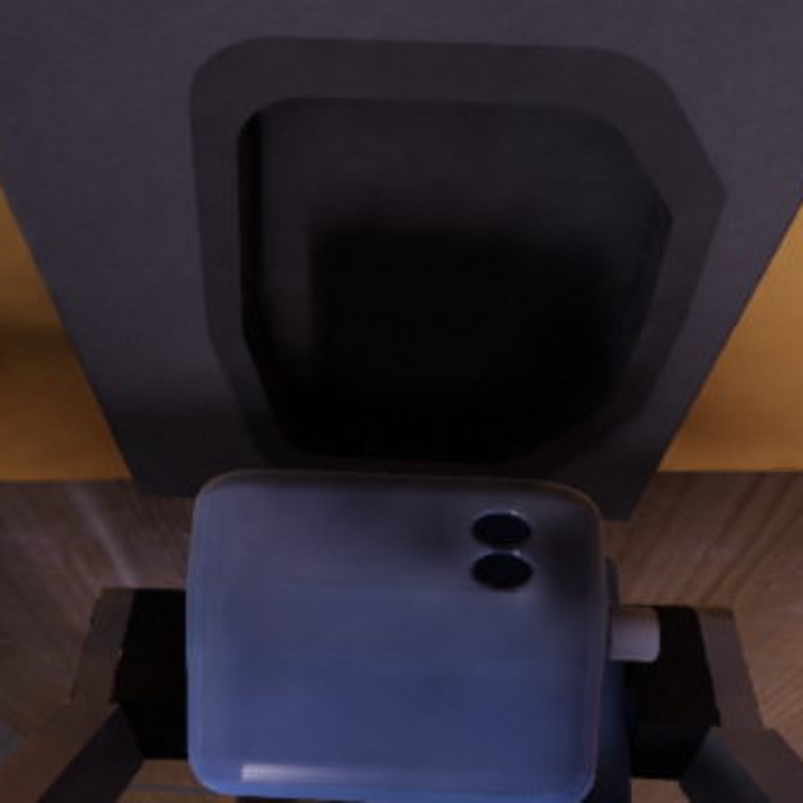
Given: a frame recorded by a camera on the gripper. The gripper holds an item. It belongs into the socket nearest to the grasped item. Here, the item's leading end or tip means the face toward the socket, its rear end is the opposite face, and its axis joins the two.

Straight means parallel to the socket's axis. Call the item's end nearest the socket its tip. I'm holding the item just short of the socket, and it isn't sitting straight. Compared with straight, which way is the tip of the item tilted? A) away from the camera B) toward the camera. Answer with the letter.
B

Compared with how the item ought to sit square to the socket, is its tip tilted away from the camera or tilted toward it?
Toward it

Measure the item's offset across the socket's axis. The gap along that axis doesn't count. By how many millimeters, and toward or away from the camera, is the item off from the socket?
14.5 mm away from the camera.

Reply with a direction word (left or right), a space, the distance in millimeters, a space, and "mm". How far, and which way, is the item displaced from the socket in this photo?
left 2.8 mm

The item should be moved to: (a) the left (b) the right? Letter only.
b

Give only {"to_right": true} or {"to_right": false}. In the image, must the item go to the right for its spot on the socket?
{"to_right": true}
